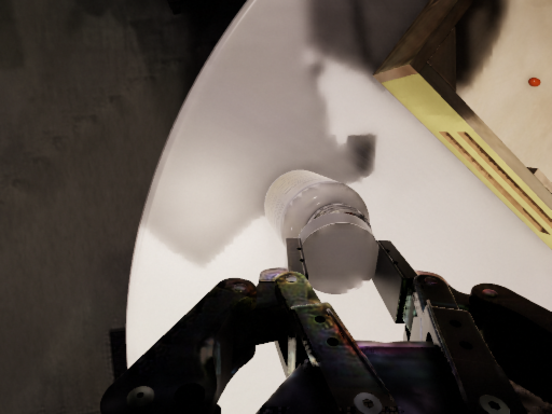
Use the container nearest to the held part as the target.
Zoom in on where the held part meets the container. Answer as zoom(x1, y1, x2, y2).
zoom(270, 140, 440, 310)
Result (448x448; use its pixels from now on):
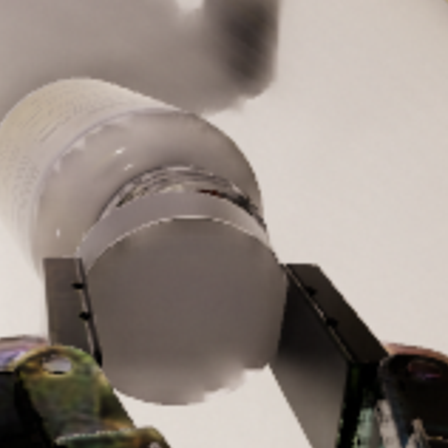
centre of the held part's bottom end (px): [171, 285]
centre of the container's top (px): [192, 266]
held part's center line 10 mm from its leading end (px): [181, 313]
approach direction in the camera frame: [-0.19, -0.22, 0.96]
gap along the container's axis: 10.3 mm
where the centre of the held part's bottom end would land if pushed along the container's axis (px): [153, 268]
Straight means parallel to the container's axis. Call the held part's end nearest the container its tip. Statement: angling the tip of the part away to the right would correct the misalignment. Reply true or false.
false
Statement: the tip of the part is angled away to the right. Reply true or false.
true
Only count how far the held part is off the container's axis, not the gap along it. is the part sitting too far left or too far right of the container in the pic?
too far left
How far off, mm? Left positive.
8.3 mm
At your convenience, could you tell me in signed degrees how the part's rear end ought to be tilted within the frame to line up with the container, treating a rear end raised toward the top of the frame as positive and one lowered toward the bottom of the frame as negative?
+9.8°
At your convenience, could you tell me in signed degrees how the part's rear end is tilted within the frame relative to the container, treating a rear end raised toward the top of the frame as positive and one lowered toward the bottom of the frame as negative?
-9.8°
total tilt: 14.5°
